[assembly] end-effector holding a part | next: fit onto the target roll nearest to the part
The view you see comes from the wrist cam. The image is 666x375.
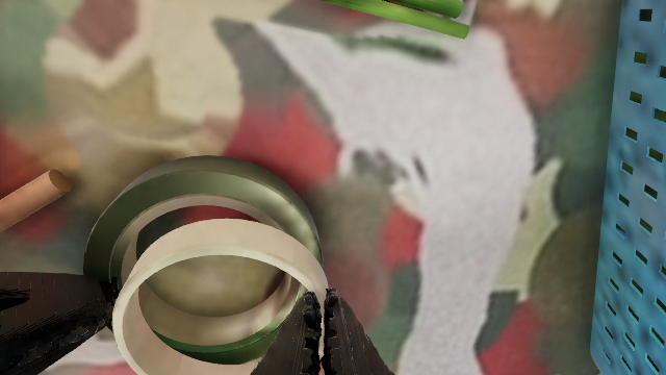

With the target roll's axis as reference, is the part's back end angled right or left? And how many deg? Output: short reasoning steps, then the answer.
Leading end at (232, 302)
10 mm back along its center line: (226, 332)
If it were straight, that would be at (228, 329)
The difference has a component of 1.1 px left
At about 4.42 px/mm, that's 1.1 / 4.42 = 0.2 mm
Its back end leans asin(0.2 / 10) = 1° that way, so its leading end points right
Final answer: left, 1°

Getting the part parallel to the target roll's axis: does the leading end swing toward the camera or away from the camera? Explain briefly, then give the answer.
If it were straight, the part would be seen about 37° from end-on
It's seen about 43° from end-on
Its back end leans 43 - 37 = 6° away from the camera, so its leading end points toward the camera
Final answer: away

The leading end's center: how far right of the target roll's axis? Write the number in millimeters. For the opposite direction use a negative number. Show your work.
Leading end at (232, 302), target roll at (209, 280)
Gap along the axis ≈ 9.0 mm
Pushed straight on, it lands at (234, 282)
Its miss has a component of 25.6 px right
Scale that way ≈ 3.77 px/mm
Offset = 25.6 / 3.77 = 6.8 mm
Final answer: 6.8
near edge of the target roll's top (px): (229, 171)
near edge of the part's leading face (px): (249, 220)
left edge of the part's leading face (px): (128, 288)
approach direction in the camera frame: [-0.14, -0.36, 0.92]
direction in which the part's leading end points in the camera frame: [-0.09, -0.45, 0.89]
